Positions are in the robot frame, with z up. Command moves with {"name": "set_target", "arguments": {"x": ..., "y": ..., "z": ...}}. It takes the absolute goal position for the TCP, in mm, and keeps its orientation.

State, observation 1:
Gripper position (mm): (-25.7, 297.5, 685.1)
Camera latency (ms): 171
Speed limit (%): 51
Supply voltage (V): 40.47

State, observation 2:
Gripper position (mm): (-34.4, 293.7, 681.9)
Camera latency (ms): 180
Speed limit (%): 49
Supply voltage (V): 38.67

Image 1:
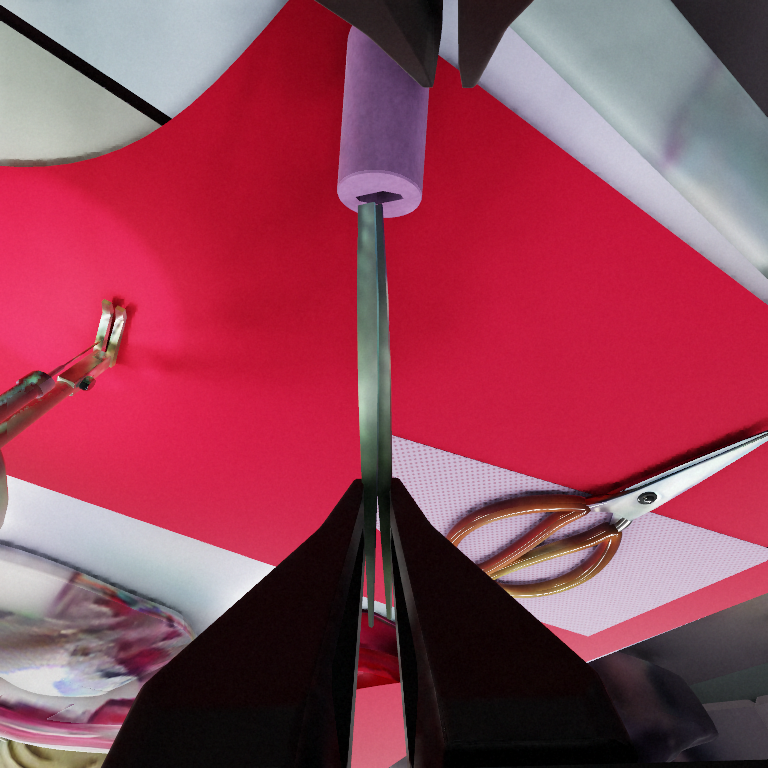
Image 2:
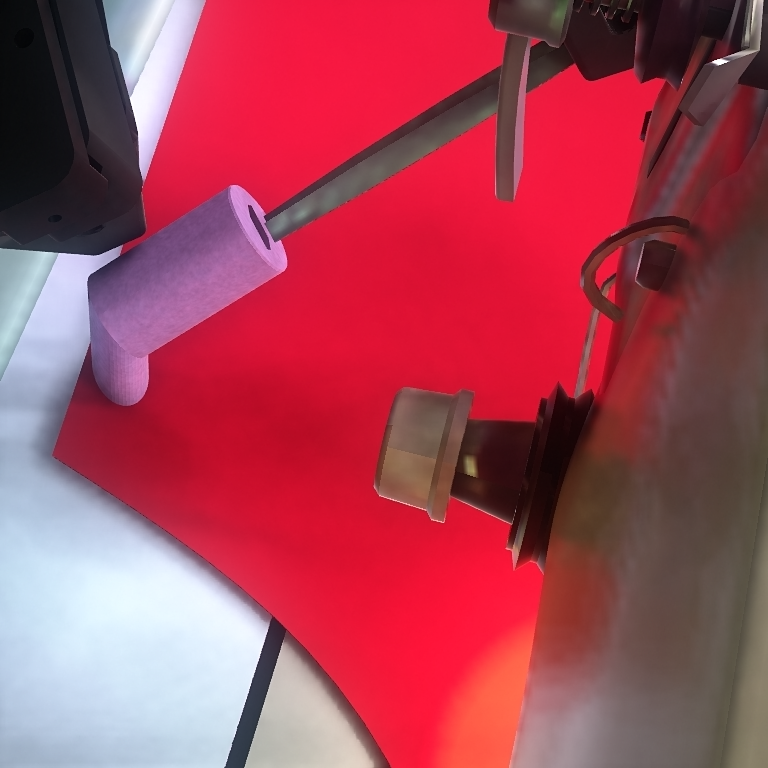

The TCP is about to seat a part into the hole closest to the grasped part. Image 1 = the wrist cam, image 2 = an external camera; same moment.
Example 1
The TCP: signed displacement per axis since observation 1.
(-8.7, -3.8, -3.2)
